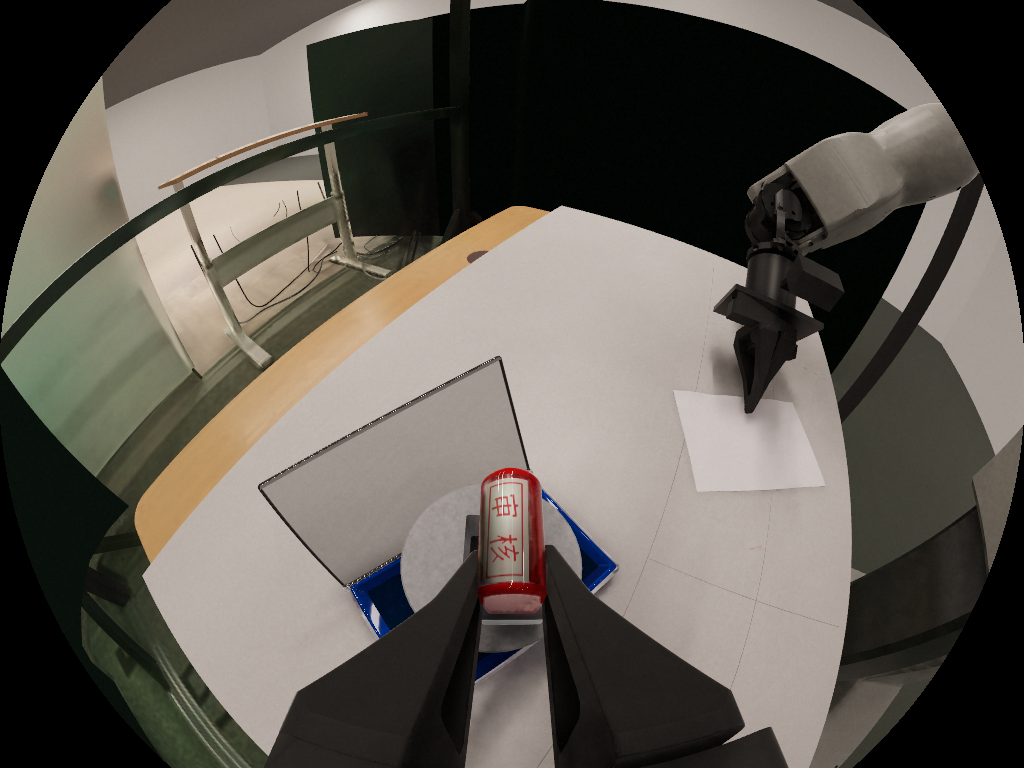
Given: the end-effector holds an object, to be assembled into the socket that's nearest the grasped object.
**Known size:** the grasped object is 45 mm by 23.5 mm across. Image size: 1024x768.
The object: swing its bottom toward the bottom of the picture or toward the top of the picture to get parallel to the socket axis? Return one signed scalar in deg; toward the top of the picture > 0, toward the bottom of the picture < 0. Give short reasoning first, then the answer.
Bottom at (511, 572)
50 mm back along its center line: (511, 529)
If it were straight, that would be at (517, 535)
The difference has a component of 6.1 px toward the top of the picture
At about 3.25 px/mm, that's 6.1 / 3.25 = 1.9 mm
Its top leans asin(1.9 / 50) = 2° that way, so its bottom points toward the bottom of the picture
Final answer: 2

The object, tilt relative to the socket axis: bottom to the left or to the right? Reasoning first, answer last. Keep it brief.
Bottom at (511, 572)
50 mm back along its center line: (511, 529)
If it were straight, that would be at (517, 535)
The difference has a component of 5.5 px to the left
At about 3.53 px/mm, that's 5.5 / 3.53 = 1.6 mm
Its top leans asin(1.6 / 50) = 2° that way, so its bottom points to the right
Final answer: Right

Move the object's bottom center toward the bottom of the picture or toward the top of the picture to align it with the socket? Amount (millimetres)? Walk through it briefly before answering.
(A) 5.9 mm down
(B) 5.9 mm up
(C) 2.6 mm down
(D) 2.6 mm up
Bottom at (511, 572), socket at (490, 562)
Gap along the axis ≈ 8.1 mm
Pushed straight in, it lands at (510, 576)
Its miss has a component of 12.7 px toward the bottom of the picture
Scale that way ≈ 2.16 px/mm
Offset = 12.7 / 2.16 = 5.9 mm
Final answer: B

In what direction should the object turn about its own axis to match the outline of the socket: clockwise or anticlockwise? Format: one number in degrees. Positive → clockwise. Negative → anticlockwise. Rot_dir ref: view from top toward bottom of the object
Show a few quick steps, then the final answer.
Across its bottom, its midline runs from (482, 572) to (540, 571)
Matched to the socket, that would run from (482, 571) to (540, 572)
So it's rolled about 1° anticlockwise
Final answer: 1

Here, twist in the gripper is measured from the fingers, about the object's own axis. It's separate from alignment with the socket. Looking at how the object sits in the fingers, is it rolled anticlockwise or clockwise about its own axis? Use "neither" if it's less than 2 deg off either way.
neither

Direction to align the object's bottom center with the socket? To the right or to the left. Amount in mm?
Left, 8.5 mm

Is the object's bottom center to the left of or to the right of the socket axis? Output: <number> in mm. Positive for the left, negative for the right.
-8.5

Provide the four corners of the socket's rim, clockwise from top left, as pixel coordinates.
(466, 514), (519, 516), (518, 614), (459, 611)

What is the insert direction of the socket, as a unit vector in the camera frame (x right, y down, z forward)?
[-0.04, 0.68, 0.73]

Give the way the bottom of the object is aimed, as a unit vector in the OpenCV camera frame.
[-0.01, 0.71, 0.71]
